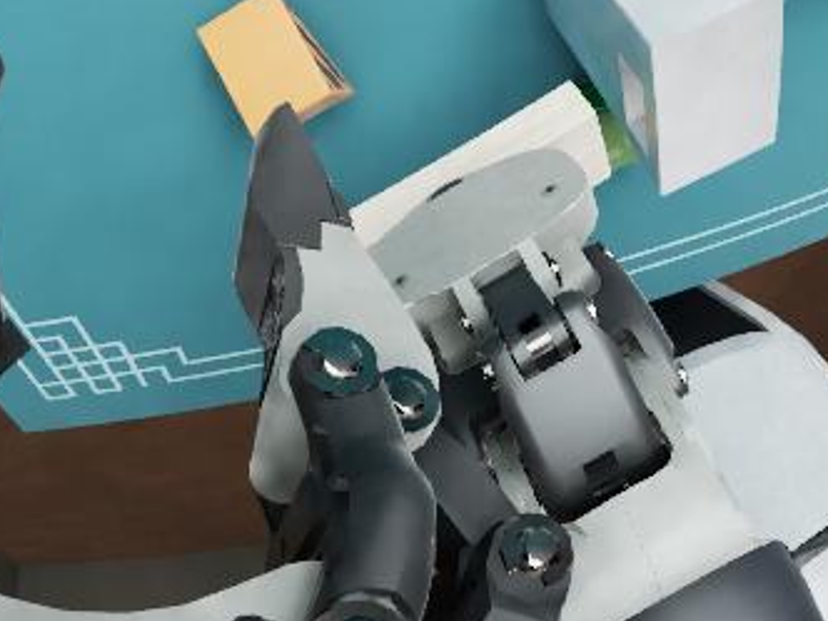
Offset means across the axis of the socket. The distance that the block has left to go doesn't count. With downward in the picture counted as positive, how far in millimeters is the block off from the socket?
+1.2 mm
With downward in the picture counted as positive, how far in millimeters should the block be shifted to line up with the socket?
-1.2 mm
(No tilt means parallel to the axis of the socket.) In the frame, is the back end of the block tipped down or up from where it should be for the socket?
down
